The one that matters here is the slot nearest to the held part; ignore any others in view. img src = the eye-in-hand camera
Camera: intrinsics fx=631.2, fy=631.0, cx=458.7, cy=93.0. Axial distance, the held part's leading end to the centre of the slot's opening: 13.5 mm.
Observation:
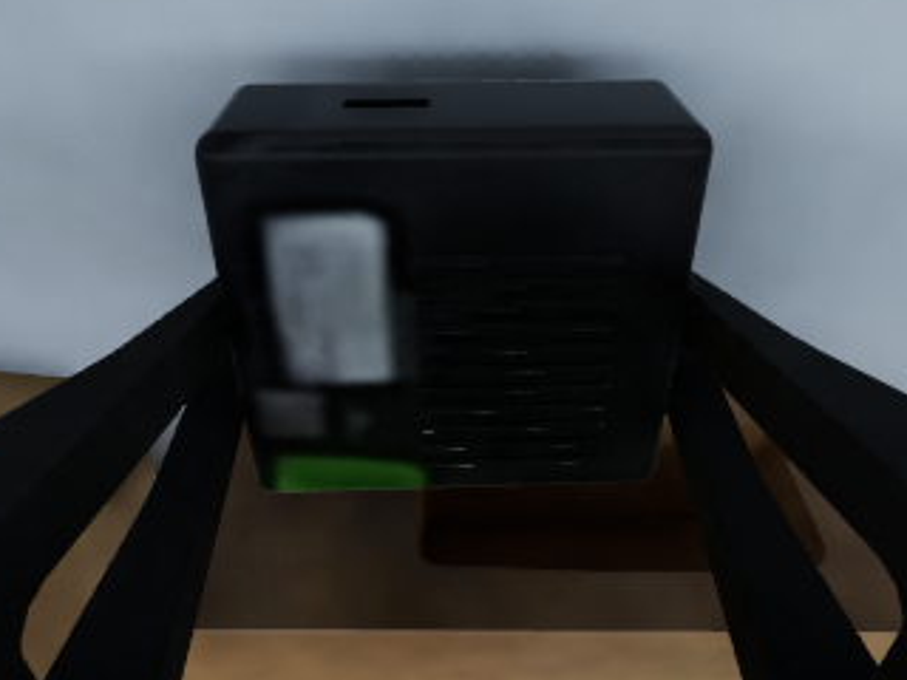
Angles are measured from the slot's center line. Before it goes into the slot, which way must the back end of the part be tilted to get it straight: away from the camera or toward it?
The back end must be tilted 4.3° toward the camera.

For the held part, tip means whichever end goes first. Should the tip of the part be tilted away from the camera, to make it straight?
Yes

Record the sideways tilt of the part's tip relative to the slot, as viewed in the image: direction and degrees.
Right, 2.4°

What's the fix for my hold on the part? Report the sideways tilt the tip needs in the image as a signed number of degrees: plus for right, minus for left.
-2.4°

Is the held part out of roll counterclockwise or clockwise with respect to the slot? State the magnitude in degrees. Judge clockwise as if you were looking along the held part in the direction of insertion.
1.2° counterclockwise
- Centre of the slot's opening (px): (610,490)
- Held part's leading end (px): (456,439)
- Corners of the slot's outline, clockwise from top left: (422,422), (769,425), (837,572), (414,570)
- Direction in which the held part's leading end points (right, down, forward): [0.00, 0.92, 0.40]
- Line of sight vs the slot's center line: 31.9°
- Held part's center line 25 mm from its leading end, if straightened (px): (459,349)
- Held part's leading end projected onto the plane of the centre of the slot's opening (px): (454,480)
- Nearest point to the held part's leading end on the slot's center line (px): (620,449)
